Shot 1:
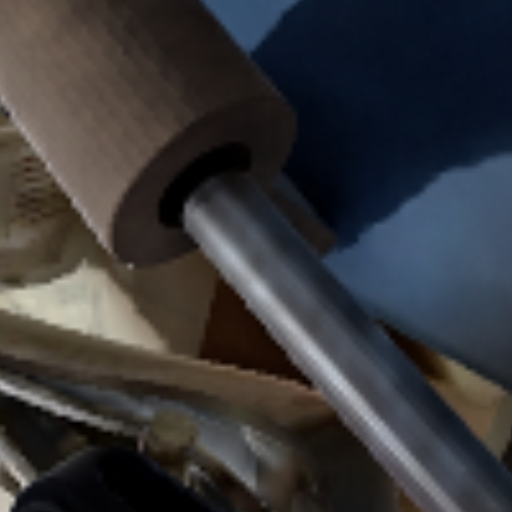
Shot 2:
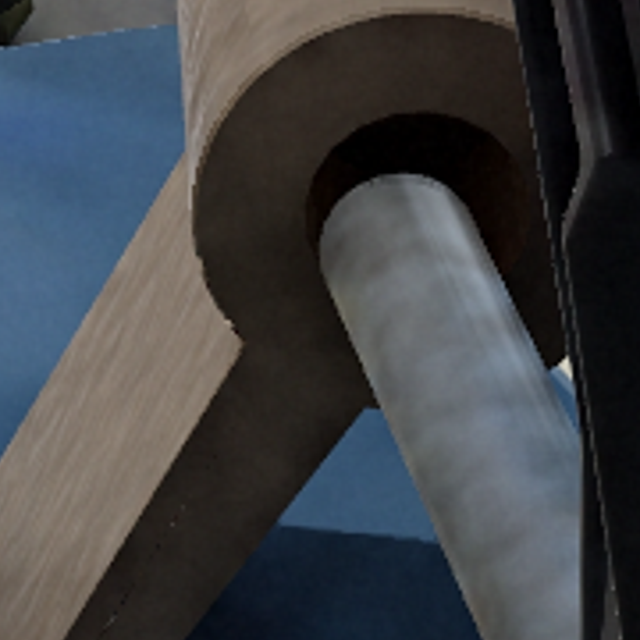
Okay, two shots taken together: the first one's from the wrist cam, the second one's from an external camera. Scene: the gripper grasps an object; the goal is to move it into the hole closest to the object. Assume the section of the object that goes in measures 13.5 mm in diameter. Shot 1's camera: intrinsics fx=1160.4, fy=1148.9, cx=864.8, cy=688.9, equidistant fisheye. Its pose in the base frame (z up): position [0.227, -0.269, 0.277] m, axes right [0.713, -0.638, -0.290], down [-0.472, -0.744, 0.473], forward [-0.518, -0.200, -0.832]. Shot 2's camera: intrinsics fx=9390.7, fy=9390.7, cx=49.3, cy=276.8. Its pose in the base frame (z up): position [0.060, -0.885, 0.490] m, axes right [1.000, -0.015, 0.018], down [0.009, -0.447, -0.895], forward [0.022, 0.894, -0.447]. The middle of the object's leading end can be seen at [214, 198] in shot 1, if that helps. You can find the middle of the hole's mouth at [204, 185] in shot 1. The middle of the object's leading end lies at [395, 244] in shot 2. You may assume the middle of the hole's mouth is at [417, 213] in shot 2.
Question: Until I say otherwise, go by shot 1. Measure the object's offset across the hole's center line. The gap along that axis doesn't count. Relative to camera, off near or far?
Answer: Far
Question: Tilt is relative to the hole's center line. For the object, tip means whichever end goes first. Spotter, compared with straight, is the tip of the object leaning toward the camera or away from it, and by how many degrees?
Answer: Away from the camera, 8.6°
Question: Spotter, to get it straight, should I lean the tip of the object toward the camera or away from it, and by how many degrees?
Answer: Toward the camera, 8.6°
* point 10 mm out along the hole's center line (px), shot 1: [236, 224]
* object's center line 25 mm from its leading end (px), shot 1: [290, 289]
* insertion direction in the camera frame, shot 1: [-0.64, -0.74, -0.20]
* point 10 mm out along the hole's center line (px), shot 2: [423, 266]
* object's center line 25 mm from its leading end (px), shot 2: [444, 349]
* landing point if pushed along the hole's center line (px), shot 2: [394, 235]
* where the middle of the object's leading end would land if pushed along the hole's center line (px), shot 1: [208, 191]
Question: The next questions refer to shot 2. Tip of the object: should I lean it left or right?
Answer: Right.
